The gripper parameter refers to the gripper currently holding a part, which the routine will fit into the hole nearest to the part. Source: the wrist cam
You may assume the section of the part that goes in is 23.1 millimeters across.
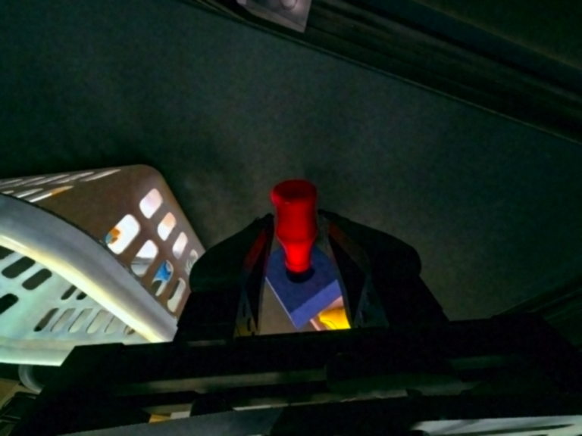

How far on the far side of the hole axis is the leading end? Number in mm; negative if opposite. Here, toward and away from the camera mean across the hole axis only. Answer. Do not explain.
1.4
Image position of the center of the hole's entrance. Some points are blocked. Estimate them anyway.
[300, 269]
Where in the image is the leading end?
[298, 262]
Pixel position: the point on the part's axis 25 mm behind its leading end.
[297, 242]
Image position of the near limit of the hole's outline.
[304, 281]
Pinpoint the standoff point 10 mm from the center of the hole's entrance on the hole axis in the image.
[297, 263]
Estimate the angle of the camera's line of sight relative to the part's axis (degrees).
41
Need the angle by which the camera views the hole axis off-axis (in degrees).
40
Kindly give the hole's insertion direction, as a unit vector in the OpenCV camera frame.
[0.26, 0.77, 0.58]
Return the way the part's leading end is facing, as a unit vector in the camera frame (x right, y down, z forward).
[0.06, 0.80, 0.60]
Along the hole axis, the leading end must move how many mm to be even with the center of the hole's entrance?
8.9 mm
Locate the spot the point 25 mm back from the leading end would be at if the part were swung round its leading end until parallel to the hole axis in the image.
[291, 243]
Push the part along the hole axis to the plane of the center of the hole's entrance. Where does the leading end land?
[300, 268]
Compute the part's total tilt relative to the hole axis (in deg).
12
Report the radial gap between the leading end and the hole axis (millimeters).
1.6
